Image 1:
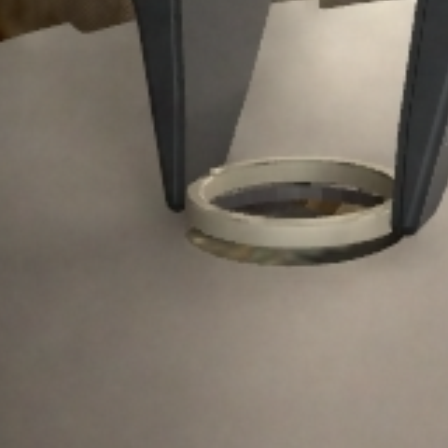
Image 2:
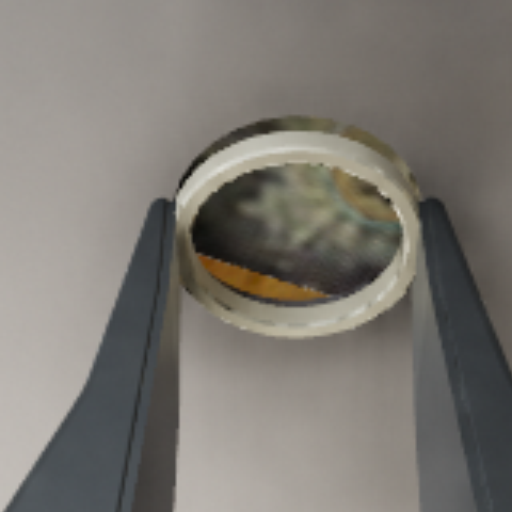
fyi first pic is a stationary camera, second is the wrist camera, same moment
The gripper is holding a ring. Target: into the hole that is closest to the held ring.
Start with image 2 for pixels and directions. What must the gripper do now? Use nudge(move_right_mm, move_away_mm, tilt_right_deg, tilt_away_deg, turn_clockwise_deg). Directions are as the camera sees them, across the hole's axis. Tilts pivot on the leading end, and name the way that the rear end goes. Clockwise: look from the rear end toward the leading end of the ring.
nudge(0.2, -0.3, 0, -2, 0)
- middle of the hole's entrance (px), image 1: (294, 223)
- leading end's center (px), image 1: (296, 210)
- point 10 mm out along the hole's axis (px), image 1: (294, 153)
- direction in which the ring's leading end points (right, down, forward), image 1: [0.09, 0.90, 0.42]
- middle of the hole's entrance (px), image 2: (297, 218)
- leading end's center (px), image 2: (296, 230)
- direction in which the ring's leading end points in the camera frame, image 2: [0.00, -0.55, 0.84]
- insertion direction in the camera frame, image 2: [0.00, -0.52, 0.86]
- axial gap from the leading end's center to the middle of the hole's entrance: 2 mm
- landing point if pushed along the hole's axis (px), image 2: (296, 220)
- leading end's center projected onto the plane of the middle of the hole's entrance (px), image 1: (295, 222)
